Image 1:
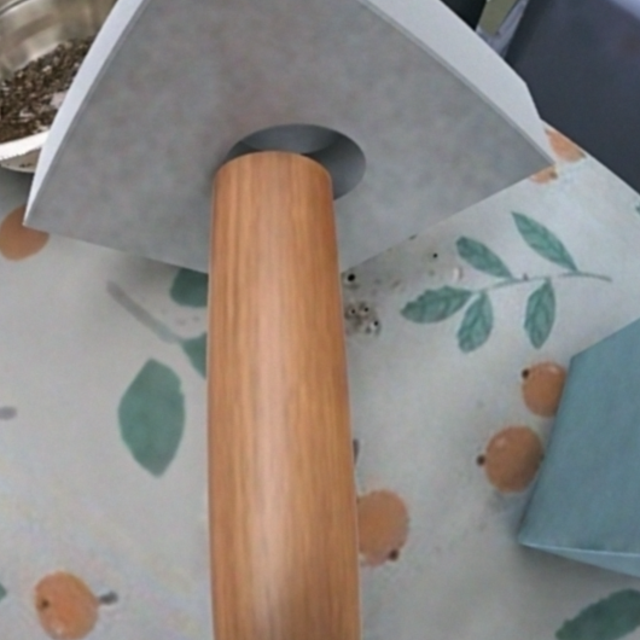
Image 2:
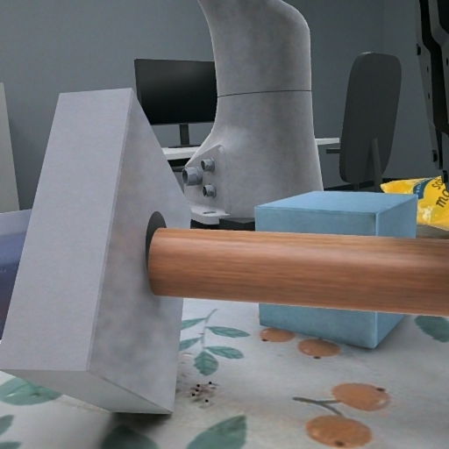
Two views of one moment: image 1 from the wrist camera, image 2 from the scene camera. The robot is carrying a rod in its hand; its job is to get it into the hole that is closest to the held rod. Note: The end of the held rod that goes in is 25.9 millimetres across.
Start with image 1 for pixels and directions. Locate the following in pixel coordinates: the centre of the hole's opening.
(294, 170)

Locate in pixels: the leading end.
(272, 183)

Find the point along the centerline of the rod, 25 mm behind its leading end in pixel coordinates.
(274, 292)

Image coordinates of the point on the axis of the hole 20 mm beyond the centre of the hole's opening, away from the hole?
(299, 253)

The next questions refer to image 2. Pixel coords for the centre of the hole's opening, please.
(158, 250)

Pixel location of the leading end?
(157, 261)

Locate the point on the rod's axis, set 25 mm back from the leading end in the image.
(223, 265)

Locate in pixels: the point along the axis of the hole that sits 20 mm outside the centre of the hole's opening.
(209, 249)

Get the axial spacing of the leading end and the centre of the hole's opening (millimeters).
1.1

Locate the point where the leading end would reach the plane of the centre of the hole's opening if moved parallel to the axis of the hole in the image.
(155, 261)

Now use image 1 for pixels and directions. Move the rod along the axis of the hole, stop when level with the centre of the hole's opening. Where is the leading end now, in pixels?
(272, 179)

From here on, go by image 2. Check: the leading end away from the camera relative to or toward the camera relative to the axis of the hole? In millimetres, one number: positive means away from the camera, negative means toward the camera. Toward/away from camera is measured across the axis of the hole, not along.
-3.9

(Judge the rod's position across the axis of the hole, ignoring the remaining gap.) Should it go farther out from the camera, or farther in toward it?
Farther out from the camera, 3.9 mm.

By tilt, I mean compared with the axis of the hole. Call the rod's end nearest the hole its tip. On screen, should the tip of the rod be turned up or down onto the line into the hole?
down
